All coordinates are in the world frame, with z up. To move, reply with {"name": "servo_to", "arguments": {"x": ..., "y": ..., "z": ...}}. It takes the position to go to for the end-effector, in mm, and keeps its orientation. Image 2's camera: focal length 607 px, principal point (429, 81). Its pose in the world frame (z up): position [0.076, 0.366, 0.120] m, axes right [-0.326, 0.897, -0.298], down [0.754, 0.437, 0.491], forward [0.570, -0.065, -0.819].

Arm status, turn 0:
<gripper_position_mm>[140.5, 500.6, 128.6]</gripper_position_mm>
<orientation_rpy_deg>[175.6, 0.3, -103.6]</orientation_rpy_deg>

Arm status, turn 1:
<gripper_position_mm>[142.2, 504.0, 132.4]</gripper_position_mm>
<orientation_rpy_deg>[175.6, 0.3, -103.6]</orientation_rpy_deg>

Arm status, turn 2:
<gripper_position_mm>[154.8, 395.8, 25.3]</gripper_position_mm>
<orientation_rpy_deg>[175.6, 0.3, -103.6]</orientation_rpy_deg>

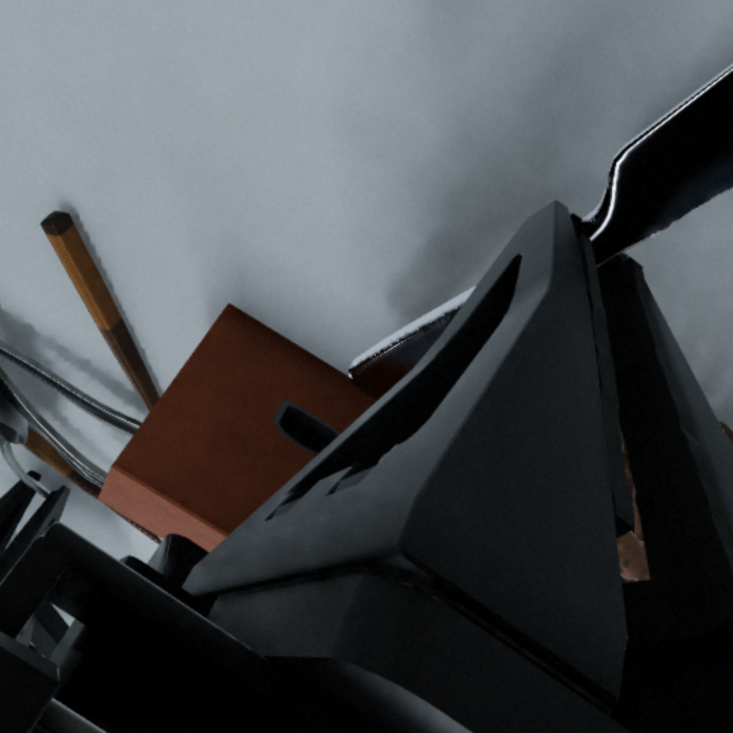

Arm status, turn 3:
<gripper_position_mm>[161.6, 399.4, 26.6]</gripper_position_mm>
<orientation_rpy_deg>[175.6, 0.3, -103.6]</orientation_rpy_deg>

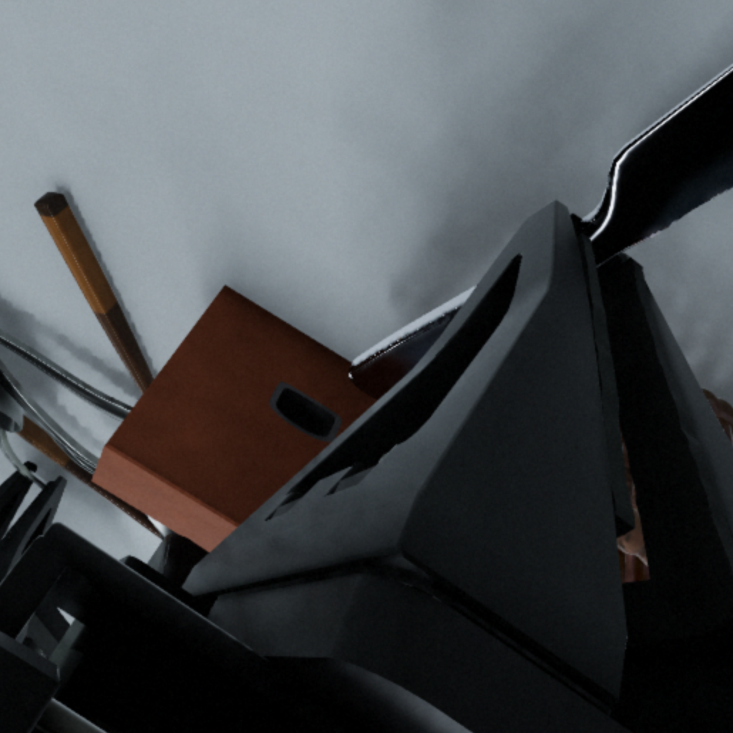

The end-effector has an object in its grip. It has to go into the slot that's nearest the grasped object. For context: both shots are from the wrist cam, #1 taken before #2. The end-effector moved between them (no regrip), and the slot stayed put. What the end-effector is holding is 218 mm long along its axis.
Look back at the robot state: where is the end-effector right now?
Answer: [161.6, 399.4, 26.6]

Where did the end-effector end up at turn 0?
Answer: [140.5, 500.6, 128.6]

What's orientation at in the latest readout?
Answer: [175.6, 0.3, -103.6]

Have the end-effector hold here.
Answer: {"name": "servo_to", "arguments": {"x": 161.6, "y": 399.4, "z": 26.6}}

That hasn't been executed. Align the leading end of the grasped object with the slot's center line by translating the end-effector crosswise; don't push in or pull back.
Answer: {"name": "servo_to", "arguments": {"x": 160.5, "y": 390.6, "z": 27.7}}
